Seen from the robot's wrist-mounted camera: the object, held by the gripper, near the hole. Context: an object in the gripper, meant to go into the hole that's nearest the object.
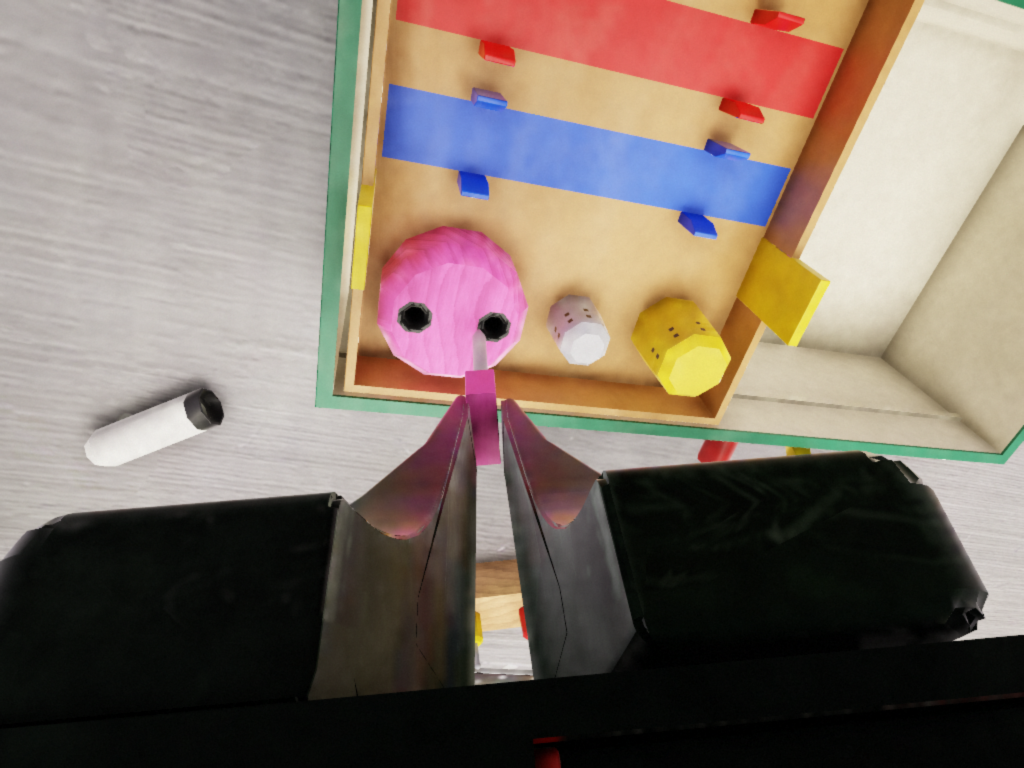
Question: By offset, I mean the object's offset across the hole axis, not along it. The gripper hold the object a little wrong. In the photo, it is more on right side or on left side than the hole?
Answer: Left side

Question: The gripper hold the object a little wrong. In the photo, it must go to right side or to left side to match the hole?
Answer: Right side

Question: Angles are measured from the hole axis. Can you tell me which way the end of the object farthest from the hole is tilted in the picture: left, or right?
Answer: Left

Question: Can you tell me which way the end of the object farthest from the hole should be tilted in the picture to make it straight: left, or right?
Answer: Right

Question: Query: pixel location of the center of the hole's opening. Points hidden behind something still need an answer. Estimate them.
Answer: [493, 327]

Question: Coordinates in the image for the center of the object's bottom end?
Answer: [478, 331]

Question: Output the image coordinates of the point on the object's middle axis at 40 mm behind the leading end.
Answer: [482, 410]

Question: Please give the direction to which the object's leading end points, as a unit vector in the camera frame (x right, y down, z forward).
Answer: [-0.07, -0.56, 0.82]

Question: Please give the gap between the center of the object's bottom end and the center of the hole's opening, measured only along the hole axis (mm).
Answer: 1.7 mm

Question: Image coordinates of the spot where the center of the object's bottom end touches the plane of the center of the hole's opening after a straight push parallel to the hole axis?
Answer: [477, 328]

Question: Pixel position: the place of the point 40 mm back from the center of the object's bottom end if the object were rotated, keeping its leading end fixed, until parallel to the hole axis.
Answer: [495, 408]
